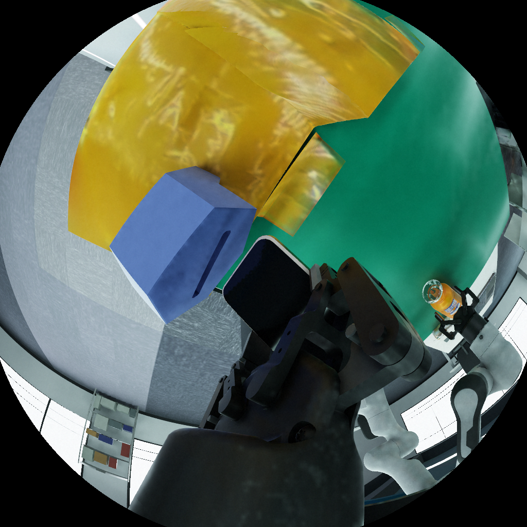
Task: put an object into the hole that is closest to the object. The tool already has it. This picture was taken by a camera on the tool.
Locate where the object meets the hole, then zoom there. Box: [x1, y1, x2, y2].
[130, 160, 350, 380]
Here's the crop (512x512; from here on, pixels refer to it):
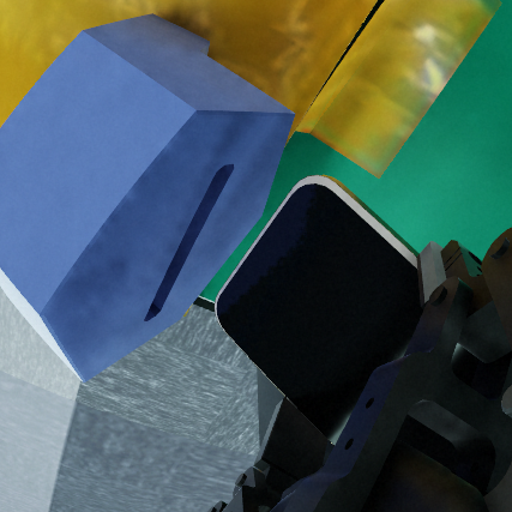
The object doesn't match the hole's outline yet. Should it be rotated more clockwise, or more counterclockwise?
It should be rotated more counterclockwise.
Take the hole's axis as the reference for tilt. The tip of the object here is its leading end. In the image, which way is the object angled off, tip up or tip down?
Tip up
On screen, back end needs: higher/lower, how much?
Higher, 7°
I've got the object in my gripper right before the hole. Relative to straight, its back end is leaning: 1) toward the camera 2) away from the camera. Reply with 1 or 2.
1
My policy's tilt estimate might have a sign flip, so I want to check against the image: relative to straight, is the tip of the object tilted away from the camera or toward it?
The tip is tilted away from the camera.
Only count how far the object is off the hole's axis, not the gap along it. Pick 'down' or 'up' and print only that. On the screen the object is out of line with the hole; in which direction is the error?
up
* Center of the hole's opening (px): (184, 250)
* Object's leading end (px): (256, 241)
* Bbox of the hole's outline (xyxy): [142, 163, 236, 324]
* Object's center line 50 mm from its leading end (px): (353, 339)
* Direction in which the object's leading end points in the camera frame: [-0.69, -0.68, 0.24]
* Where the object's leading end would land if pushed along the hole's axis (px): (216, 209)
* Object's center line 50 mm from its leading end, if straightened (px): (364, 325)
